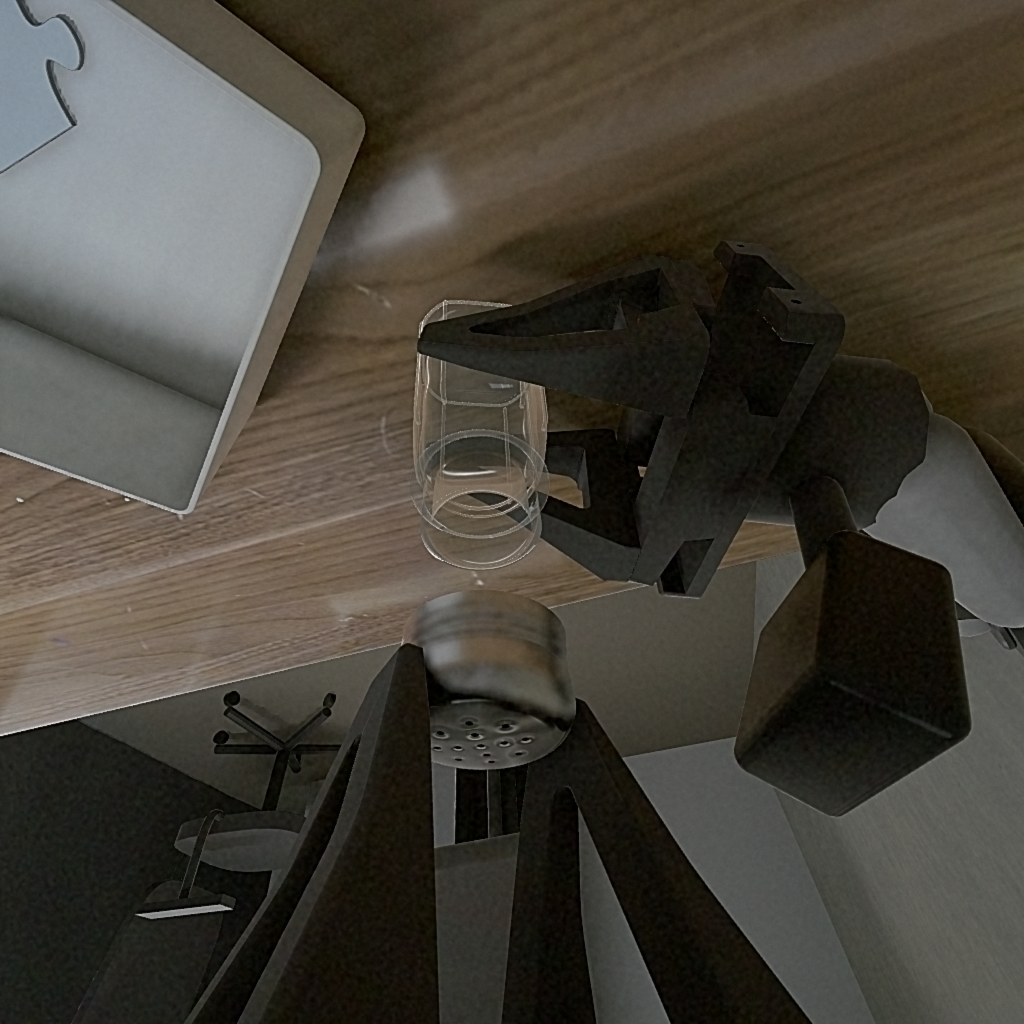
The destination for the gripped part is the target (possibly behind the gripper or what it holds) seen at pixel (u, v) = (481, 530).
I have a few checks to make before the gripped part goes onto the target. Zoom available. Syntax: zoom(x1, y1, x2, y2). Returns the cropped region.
zoom(280, 390, 700, 810)
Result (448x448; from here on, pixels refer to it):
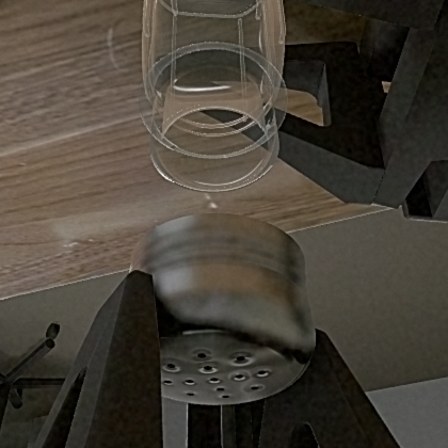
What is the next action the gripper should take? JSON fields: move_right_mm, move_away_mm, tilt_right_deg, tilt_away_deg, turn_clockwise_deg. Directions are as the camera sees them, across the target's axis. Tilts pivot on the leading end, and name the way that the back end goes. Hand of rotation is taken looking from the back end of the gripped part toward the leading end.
{"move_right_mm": -0.1, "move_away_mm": -1.8, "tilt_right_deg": 3, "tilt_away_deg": 0, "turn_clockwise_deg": 0}
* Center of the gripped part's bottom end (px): [218, 267]
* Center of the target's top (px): [214, 150]
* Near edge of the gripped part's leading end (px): [217, 212]
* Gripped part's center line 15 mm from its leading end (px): [215, 342]
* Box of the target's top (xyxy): [149, 100, 278, 192]
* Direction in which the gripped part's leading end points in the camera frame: [-0.01, -0.67, 0.74]
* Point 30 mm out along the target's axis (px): [217, 261]
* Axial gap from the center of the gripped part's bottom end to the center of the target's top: 30.1 mm
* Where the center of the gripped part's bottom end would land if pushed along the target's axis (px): [215, 155]
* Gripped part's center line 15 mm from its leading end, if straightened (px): [220, 342]
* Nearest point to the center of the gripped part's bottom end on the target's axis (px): [217, 261]
